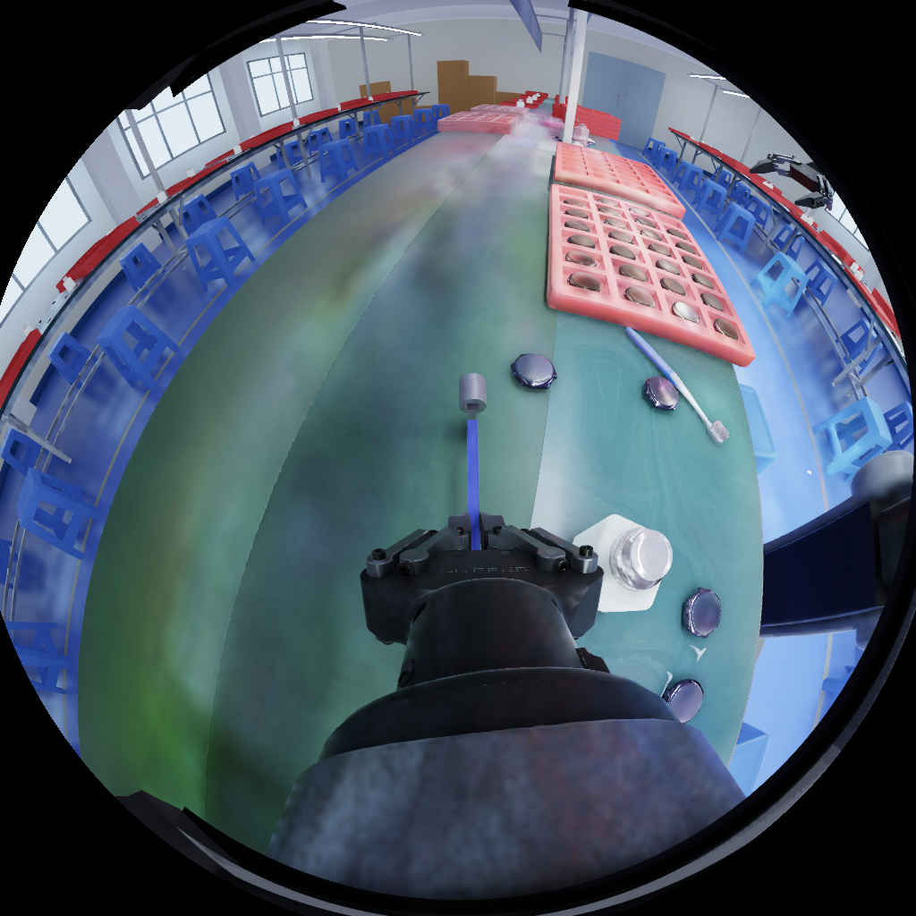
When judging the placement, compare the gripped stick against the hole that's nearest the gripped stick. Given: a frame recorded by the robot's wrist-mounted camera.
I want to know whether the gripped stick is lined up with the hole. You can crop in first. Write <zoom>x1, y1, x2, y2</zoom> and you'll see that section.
<zoom>420, 360, 520, 460</zoom>
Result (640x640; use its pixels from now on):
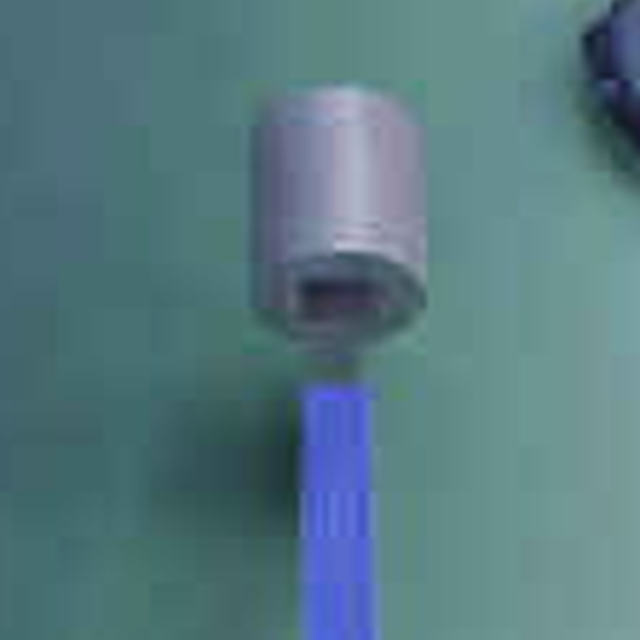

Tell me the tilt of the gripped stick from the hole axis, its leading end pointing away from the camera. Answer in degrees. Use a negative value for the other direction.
+0.2

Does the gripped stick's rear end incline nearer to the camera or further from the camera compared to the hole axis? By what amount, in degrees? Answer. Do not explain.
Nearer, 0.2°

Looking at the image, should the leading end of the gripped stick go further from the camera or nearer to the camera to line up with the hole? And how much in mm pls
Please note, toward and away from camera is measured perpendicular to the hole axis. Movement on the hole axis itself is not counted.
0 mm

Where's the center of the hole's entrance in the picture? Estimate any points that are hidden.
[338, 299]

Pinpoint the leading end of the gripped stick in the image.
[334, 386]

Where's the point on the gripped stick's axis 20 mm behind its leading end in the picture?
[337, 530]

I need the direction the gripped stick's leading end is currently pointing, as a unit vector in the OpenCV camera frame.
[0.00, -0.91, 0.42]

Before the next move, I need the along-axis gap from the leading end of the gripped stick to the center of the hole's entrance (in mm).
13 mm

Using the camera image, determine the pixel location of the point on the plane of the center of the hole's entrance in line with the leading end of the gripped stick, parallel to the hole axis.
[332, 298]

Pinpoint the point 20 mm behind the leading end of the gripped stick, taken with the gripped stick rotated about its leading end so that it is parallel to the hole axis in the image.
[337, 530]
